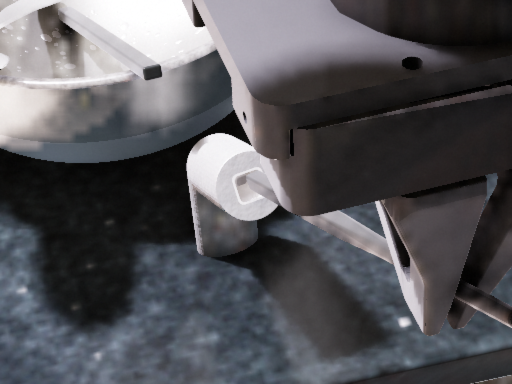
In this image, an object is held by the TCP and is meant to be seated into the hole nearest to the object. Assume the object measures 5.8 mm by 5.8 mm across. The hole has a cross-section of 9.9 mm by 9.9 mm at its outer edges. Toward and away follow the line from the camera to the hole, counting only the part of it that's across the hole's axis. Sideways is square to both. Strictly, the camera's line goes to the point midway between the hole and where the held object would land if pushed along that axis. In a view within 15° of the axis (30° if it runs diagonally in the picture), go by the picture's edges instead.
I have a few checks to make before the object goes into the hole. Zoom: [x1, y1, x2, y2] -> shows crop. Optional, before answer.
[200, 110, 300, 210]
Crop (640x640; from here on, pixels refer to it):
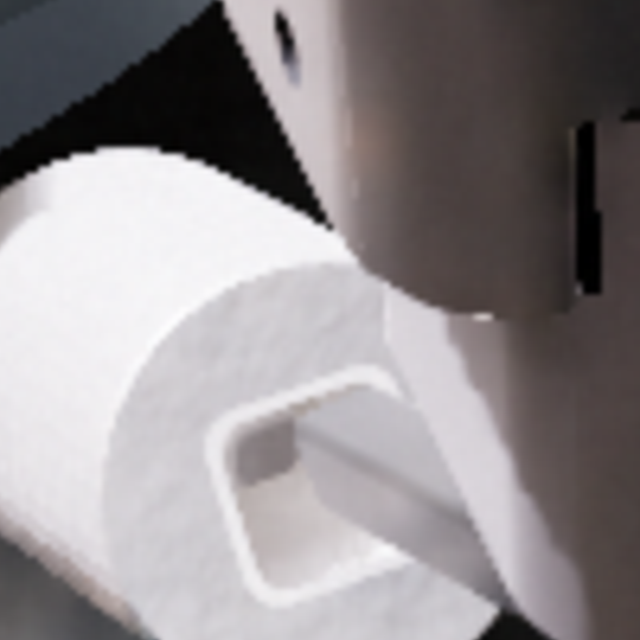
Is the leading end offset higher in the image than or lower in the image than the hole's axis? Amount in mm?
higher, 3 mm
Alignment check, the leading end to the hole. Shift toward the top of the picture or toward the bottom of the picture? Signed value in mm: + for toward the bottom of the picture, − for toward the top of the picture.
3
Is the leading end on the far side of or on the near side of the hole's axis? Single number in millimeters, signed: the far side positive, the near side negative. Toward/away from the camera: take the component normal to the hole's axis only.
-3
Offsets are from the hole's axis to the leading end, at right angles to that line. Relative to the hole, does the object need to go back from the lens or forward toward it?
Back from the lens, 3 mm.
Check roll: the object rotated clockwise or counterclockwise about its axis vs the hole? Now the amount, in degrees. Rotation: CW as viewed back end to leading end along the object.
counterclockwise, 5 degrees
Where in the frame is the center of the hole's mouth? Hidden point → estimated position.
[322, 486]
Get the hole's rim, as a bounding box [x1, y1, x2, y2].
[212, 372, 431, 599]
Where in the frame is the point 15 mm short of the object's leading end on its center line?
[415, 482]
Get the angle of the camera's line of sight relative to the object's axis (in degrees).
15 degrees
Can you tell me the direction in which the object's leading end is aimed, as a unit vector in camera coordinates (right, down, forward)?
[-0.23, -0.13, 0.97]
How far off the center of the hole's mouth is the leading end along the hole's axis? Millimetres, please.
12 mm
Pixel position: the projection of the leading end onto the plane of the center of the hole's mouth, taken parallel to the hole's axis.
[302, 417]
